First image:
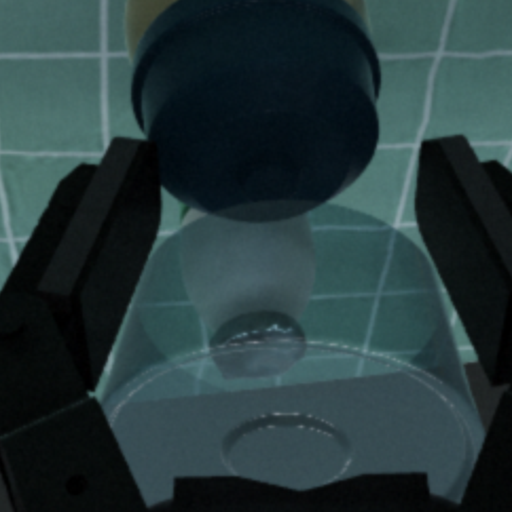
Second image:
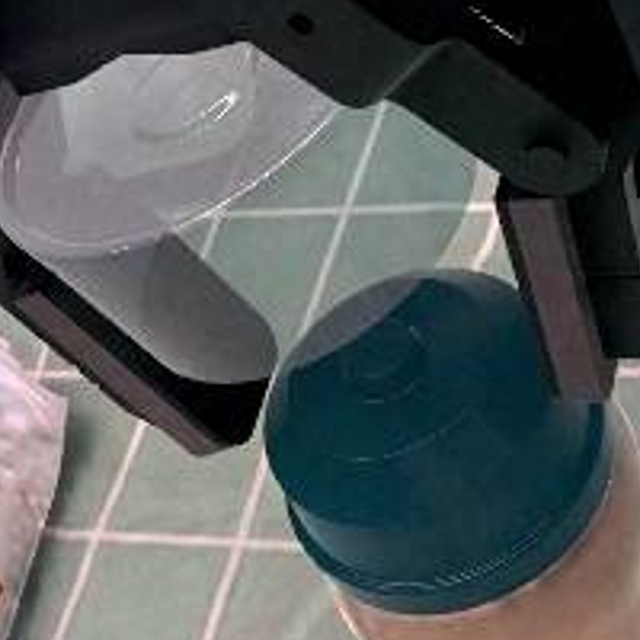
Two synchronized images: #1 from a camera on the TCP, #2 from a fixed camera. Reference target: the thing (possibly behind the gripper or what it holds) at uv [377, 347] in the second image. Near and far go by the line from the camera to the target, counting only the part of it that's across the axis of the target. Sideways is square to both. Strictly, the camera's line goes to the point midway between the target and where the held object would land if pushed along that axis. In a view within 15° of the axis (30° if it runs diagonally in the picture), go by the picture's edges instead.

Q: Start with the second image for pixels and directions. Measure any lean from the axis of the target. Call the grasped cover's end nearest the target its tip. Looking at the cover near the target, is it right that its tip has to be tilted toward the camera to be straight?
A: No
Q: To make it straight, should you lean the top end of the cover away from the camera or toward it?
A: toward
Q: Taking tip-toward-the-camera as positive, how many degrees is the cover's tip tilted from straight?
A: 8.3 degrees
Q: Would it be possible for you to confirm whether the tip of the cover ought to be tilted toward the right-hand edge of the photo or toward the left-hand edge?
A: It ought to be tilted toward the left-hand edge.
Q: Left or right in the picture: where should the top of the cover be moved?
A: Right
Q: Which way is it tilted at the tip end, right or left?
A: right
